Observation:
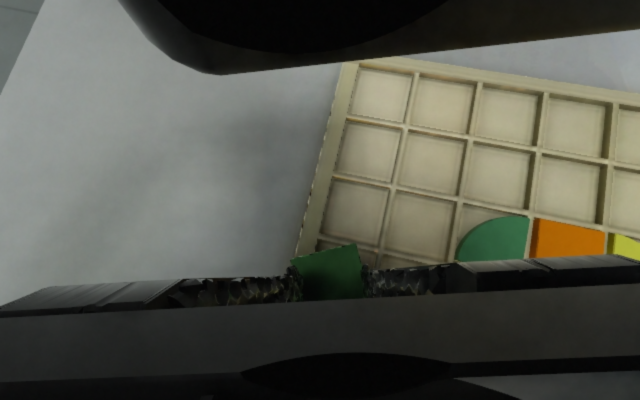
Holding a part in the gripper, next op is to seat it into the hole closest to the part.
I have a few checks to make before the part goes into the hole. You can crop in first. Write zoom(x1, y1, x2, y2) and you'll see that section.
zoom(260, 160, 440, 340)
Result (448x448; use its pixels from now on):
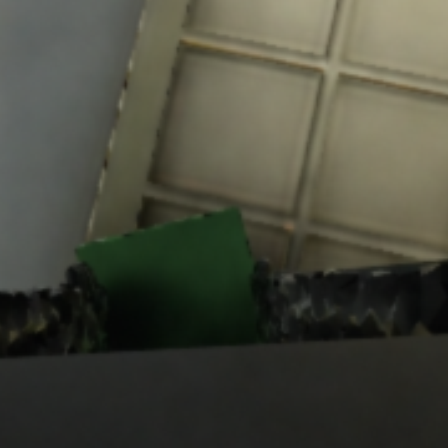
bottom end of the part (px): (177, 307)
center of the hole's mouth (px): (199, 288)
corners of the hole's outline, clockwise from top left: (141, 192), (292, 229), (260, 389), (105, 348)
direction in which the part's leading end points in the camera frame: [0.06, 0.15, 0.99]
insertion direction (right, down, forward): [0.07, 0.16, 0.99]
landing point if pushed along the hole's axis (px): (179, 295)

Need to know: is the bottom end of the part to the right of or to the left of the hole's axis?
left

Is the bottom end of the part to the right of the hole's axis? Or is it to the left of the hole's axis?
left

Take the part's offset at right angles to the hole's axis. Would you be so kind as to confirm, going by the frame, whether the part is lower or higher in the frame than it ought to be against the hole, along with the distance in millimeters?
Lower, 1.3 mm

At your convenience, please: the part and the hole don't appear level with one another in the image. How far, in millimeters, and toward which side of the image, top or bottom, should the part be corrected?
Toward the top, 1.3 mm

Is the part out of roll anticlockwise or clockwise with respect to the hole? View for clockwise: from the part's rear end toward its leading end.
anticlockwise

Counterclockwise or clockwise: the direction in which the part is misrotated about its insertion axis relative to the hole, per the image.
counterclockwise
